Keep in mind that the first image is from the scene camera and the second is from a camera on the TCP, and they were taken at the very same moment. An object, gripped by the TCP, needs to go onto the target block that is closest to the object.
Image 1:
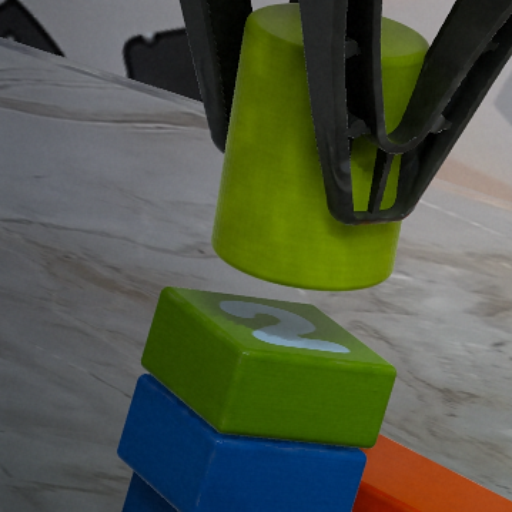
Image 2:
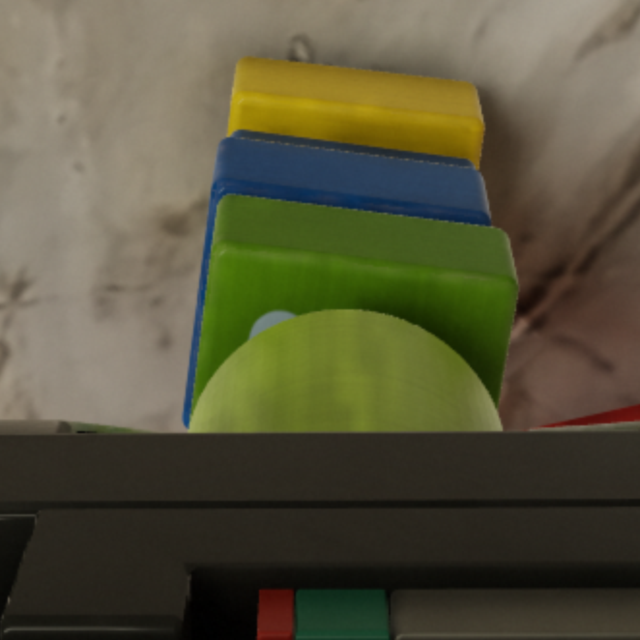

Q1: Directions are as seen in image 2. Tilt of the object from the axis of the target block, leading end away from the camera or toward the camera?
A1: away

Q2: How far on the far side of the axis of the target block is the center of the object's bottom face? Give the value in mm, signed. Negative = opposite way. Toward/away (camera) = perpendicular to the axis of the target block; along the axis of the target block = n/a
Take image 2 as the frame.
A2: 0.2
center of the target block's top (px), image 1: [280, 325]
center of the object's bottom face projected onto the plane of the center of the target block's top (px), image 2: [344, 404]
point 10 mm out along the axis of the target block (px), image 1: [298, 265]
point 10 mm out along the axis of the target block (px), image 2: [346, 453]
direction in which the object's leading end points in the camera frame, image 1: [-0.17, 0.94, 0.30]
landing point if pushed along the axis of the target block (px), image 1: [281, 325]
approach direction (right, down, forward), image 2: [0.04, -0.29, 0.96]
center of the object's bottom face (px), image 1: [301, 260]
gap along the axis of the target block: 10.9 mm
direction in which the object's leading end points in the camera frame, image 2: [0.04, -0.15, 0.99]

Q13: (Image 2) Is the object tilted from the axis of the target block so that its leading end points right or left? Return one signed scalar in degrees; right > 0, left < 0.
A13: -0.5

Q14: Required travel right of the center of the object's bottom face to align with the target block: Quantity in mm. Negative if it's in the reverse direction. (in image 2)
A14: 0.1
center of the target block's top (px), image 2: [345, 402]
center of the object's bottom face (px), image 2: [345, 460]

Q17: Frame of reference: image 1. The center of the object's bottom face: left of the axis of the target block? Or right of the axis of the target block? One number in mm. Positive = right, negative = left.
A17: 0.2
